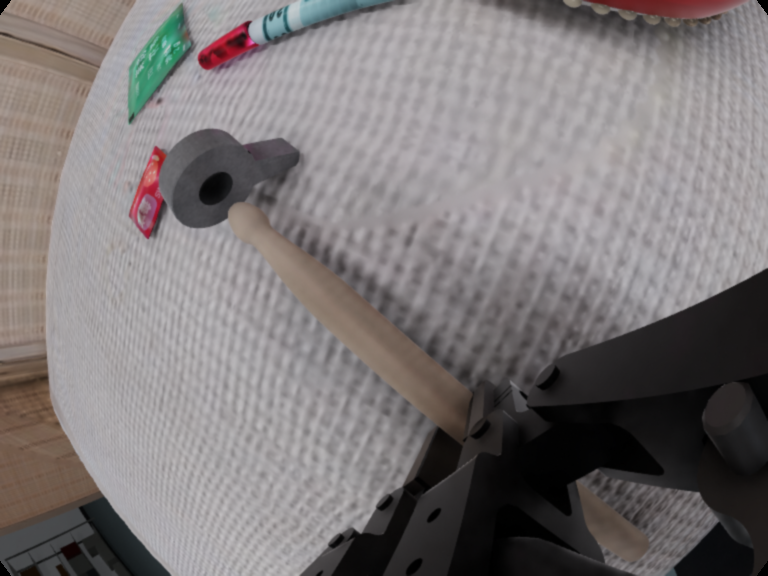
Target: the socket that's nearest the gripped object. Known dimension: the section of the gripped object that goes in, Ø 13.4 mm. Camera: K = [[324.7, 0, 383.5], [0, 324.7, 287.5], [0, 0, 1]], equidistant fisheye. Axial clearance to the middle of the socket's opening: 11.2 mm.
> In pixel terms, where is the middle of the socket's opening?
(216, 188)
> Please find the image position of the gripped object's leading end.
(233, 208)
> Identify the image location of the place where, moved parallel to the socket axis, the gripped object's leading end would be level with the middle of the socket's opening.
(220, 193)
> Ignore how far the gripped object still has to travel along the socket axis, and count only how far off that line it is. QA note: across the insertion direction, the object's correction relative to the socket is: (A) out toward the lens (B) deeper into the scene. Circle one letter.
A
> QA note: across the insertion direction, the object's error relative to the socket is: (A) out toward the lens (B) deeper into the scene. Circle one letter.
B
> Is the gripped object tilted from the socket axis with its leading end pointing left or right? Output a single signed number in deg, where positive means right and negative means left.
-3
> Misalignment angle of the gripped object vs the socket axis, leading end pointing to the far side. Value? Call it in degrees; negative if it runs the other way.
-5
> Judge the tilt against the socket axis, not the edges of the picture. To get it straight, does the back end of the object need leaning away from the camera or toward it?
Toward the camera
